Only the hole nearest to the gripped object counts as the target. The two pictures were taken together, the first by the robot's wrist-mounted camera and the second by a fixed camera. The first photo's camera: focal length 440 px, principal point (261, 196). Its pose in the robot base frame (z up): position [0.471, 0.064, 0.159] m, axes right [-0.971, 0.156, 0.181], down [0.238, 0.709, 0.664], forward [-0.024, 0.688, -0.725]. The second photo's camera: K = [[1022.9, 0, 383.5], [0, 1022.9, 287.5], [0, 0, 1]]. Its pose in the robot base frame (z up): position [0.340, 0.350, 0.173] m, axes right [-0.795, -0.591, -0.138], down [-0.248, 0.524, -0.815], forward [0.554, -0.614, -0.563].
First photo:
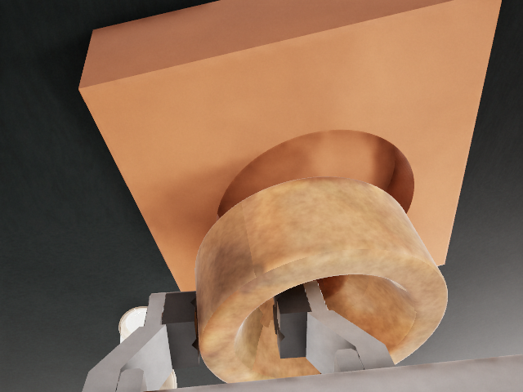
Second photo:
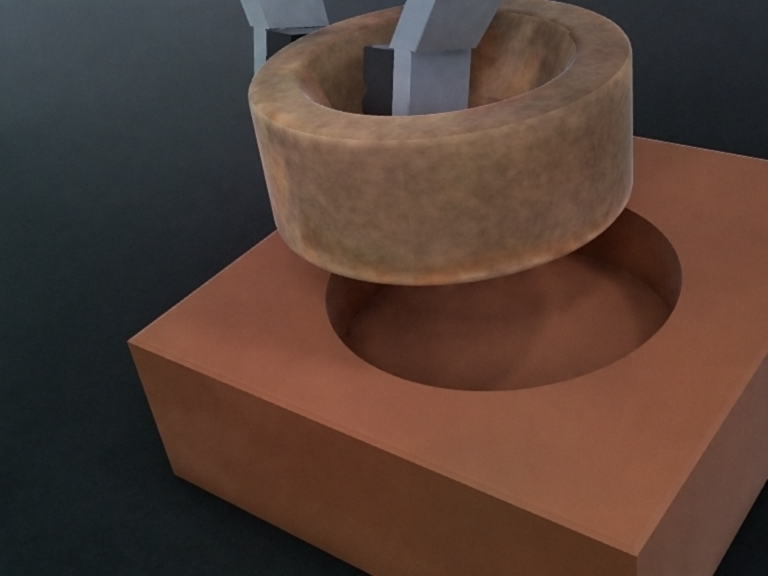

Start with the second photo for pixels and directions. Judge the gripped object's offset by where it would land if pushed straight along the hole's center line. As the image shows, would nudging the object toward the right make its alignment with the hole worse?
No
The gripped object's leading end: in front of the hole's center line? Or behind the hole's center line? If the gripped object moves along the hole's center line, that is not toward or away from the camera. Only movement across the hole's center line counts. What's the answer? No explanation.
Behind
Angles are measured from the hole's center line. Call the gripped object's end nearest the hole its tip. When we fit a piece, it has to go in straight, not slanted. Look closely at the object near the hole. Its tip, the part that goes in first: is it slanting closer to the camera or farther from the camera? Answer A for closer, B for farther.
A
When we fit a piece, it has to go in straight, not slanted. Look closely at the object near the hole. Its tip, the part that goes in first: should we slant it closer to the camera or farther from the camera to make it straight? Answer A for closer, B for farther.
B
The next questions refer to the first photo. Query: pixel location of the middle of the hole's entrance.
(317, 214)
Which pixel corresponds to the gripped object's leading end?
(303, 259)
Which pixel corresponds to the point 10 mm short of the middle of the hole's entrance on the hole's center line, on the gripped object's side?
(324, 233)
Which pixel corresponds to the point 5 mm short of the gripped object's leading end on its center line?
(306, 270)
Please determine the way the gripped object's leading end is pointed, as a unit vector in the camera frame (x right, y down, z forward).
[-0.16, -0.65, 0.75]
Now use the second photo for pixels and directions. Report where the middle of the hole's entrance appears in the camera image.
(499, 275)
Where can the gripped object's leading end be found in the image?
(450, 192)
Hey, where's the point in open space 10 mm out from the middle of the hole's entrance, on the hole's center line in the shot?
(495, 237)
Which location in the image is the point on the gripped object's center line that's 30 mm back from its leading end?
(436, 62)
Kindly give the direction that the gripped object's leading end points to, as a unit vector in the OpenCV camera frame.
[0.13, 0.84, 0.53]
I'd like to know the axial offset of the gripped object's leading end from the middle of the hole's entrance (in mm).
19.3 mm
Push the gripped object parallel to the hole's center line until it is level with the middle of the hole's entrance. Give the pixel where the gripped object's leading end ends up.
(459, 265)
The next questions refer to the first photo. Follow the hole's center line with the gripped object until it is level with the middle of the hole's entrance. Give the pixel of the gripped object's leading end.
(291, 221)
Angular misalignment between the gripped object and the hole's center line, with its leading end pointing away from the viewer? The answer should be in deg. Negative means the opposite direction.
+2
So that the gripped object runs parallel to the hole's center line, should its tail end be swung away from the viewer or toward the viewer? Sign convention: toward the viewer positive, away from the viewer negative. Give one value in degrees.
-2
